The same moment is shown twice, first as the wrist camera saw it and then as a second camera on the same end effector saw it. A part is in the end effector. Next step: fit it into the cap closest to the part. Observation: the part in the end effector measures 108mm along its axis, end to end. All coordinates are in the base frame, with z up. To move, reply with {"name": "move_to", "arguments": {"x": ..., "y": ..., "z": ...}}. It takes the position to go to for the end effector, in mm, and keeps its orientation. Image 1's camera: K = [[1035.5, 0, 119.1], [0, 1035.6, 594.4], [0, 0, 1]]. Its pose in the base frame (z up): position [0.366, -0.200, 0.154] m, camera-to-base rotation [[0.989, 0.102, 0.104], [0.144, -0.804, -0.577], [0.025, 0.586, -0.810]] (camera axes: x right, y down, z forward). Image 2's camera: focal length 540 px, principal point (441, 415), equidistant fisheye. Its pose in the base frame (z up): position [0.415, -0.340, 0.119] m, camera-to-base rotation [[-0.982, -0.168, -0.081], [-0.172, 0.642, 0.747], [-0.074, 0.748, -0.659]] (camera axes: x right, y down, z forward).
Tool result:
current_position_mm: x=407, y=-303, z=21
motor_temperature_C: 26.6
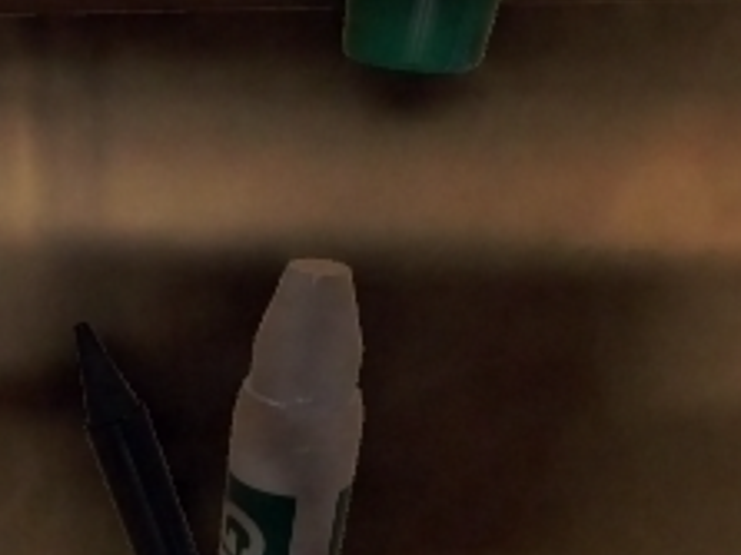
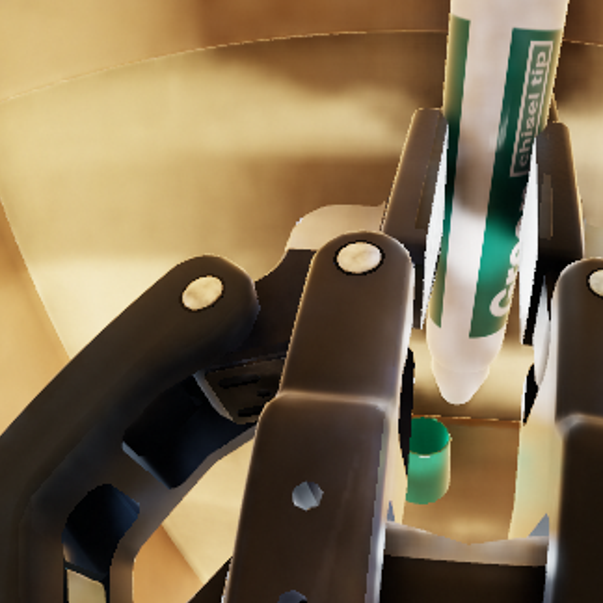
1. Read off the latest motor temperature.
26.6 C
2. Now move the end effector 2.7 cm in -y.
{"name": "move_to", "arguments": {"x": 407, "y": -330, "z": 21}}
